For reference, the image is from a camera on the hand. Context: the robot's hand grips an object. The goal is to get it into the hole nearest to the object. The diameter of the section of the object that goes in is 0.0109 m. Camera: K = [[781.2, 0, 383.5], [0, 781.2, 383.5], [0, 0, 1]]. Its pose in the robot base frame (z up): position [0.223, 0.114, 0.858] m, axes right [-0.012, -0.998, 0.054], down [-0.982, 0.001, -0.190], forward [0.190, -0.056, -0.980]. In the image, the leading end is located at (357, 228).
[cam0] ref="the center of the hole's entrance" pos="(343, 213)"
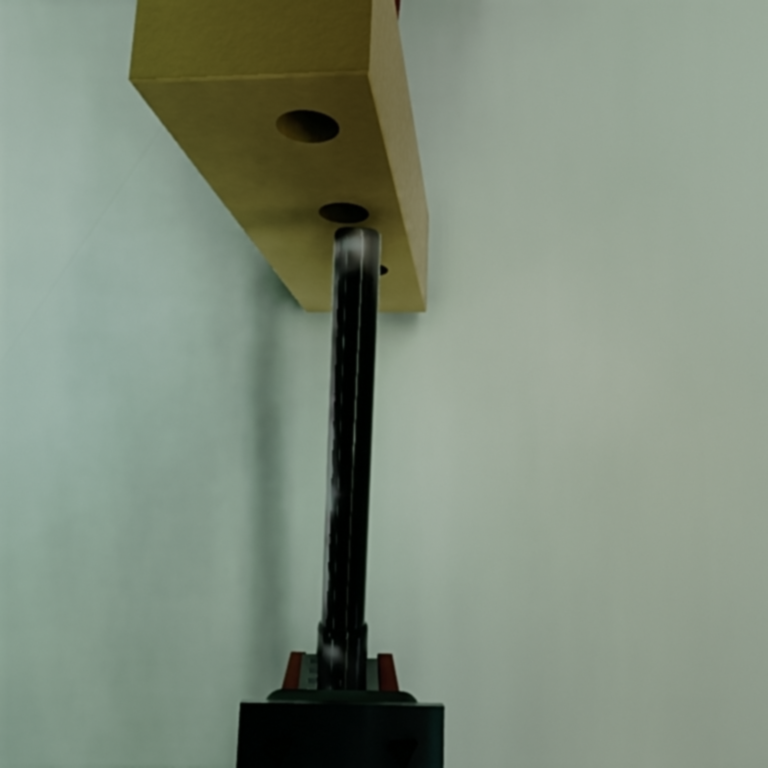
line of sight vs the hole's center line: 67 degrees
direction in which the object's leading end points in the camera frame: [0.04, -0.99, -0.11]
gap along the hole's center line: 3.7 mm
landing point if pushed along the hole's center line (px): (358, 213)
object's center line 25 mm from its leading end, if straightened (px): (353, 331)
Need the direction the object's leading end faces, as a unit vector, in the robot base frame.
[0.95, -0.04, 0.30]
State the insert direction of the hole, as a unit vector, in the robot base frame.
[1.00, -0.05, 0.00]
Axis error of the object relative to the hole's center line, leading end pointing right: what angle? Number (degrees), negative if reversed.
-1
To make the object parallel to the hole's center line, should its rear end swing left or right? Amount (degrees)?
1 degree left
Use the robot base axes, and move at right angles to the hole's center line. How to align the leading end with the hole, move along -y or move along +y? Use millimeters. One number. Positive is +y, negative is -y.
+3.5
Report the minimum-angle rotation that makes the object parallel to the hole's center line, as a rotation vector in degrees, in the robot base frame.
[1, 17, 0]
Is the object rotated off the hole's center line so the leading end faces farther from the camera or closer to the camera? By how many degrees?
17 degrees closer
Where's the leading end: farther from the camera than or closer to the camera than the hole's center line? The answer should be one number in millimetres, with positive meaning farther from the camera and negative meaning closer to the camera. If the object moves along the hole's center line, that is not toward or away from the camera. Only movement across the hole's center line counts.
-0.4
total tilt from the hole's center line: 17 degrees
